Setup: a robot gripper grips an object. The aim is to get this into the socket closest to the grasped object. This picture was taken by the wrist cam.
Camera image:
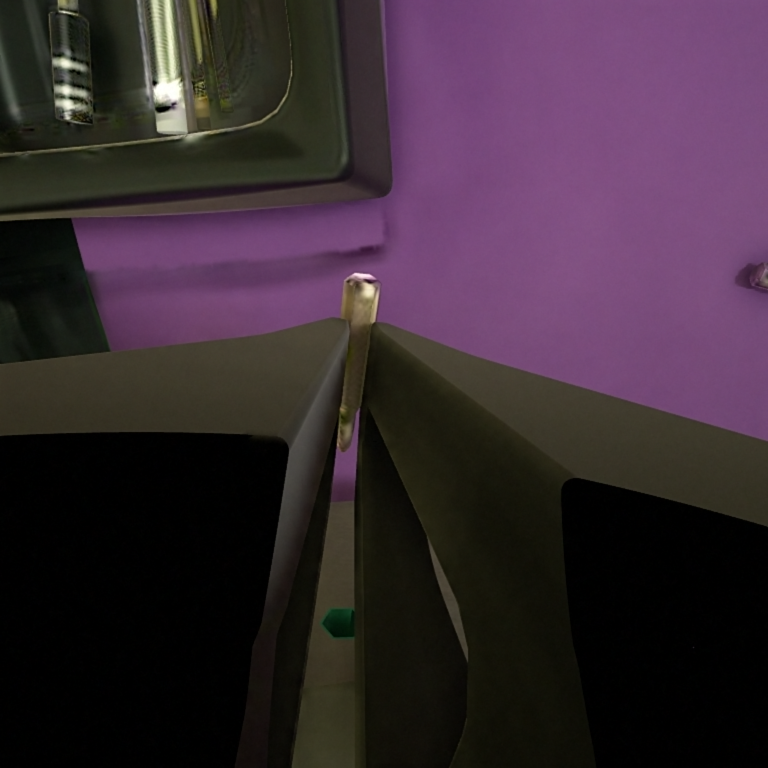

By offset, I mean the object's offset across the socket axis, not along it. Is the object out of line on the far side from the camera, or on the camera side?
On the camera side, 2.9 mm.
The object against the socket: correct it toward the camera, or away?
away
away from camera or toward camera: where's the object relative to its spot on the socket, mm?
toward camera, 2.9 mm
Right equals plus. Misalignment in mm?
-2.8 mm
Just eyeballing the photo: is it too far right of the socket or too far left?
It's too far left.
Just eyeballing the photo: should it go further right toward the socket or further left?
It should go further right.
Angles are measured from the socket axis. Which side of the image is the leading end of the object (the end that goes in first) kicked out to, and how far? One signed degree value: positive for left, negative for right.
1.7°
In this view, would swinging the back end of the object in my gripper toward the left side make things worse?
No
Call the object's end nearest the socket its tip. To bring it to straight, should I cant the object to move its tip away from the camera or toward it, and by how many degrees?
Tip toward the camera, 13.2°
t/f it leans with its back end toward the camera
true
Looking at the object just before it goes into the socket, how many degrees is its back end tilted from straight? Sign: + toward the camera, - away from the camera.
+13.2°
